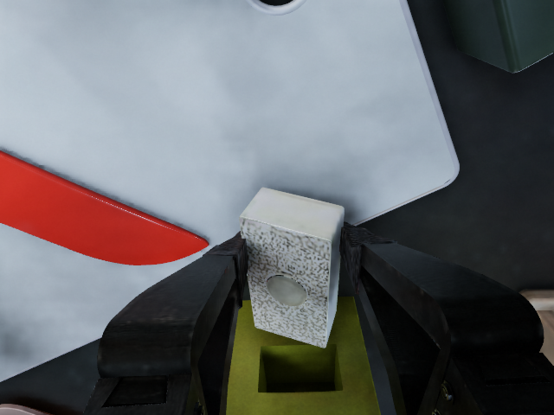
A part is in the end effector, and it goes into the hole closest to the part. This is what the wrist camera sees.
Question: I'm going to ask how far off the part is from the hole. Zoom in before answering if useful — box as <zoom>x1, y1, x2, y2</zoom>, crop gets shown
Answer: <zoom>120, 115, 420, 415</zoom>
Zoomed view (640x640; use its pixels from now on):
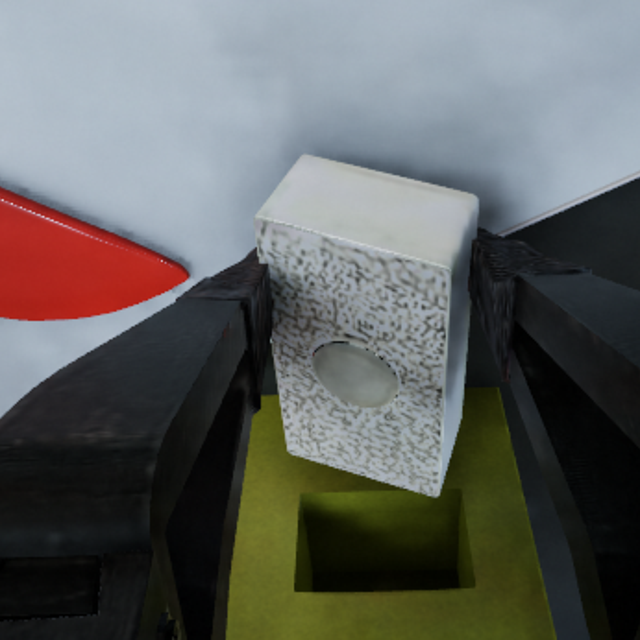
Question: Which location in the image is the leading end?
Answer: (375,436)
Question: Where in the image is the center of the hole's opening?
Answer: (382,538)
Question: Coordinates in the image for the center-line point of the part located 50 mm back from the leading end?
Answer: (366,281)
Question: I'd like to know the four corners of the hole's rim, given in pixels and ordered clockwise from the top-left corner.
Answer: (299,493), (461,488), (476,589), (293,593)
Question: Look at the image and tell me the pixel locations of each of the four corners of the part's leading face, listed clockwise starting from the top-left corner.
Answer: (321,383), (461,419), (439,499), (287,453)
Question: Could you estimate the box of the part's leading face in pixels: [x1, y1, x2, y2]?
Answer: [287, 383, 461, 499]
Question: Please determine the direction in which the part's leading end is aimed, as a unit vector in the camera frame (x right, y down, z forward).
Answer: [0.07, 0.81, 0.58]
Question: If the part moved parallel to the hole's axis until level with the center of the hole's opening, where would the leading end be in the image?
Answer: (377,463)
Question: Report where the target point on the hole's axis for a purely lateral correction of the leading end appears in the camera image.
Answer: (380,511)
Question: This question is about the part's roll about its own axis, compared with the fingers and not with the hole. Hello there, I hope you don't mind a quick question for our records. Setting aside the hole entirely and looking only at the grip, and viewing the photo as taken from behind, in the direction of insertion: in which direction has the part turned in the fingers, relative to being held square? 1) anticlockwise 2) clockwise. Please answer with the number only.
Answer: 2
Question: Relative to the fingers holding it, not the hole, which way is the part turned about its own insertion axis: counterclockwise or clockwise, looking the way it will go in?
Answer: Clockwise
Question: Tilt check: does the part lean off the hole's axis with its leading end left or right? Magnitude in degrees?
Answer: 0 deg
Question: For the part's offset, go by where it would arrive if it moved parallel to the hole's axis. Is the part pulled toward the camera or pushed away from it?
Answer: pushed
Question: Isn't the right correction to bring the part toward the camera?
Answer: Yes
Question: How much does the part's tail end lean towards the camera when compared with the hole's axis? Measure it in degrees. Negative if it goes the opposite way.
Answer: 2
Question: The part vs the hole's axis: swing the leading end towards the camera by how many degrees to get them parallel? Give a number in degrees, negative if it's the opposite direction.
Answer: 2
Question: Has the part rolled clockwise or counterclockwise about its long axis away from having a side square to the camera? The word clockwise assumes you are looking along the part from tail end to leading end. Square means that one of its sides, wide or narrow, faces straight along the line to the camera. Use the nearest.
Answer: clockwise
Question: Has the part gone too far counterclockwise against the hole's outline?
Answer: No
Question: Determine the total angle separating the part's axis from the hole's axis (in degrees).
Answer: 2 deg
